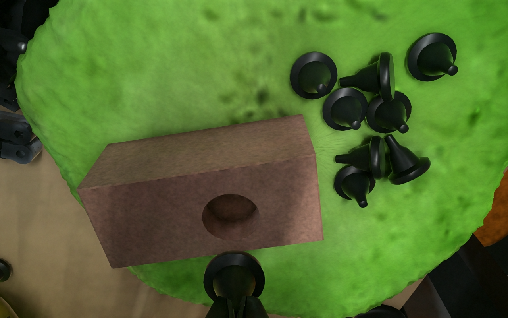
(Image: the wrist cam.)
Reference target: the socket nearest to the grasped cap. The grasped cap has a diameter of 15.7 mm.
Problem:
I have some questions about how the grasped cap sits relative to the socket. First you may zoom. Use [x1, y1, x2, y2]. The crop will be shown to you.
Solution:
[150, 138, 330, 318]
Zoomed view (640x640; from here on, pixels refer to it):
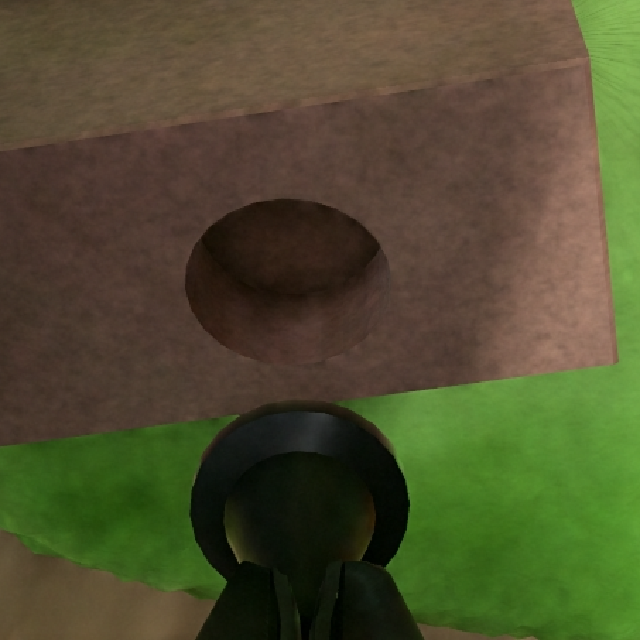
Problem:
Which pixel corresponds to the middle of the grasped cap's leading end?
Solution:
x=300, y=488
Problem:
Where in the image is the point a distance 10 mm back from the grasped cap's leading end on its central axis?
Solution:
x=298, y=572
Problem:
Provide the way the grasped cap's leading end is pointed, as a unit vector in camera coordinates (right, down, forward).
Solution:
[-0.03, -0.27, 0.96]
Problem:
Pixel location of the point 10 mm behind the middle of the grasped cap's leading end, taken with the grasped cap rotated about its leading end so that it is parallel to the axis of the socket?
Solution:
x=296, y=599
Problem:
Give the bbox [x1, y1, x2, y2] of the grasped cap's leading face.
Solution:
[193, 392, 407, 581]
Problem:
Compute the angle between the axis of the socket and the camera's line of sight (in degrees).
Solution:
37°
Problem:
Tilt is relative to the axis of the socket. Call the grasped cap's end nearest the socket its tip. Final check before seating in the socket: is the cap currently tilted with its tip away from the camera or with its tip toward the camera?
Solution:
It is tilted with its tip 13° away from the camera.
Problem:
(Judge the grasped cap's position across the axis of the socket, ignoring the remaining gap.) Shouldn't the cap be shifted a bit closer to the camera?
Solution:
Yes
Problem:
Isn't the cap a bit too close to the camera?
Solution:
No
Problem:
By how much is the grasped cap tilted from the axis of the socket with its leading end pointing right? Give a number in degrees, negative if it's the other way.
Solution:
0
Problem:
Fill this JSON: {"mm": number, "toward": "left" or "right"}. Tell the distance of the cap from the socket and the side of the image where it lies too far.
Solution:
{"mm": 1.7, "toward": "right"}
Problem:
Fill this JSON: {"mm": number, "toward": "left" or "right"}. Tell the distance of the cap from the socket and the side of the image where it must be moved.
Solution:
{"mm": 1.7, "toward": "left"}
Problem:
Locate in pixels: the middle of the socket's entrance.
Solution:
x=288, y=284
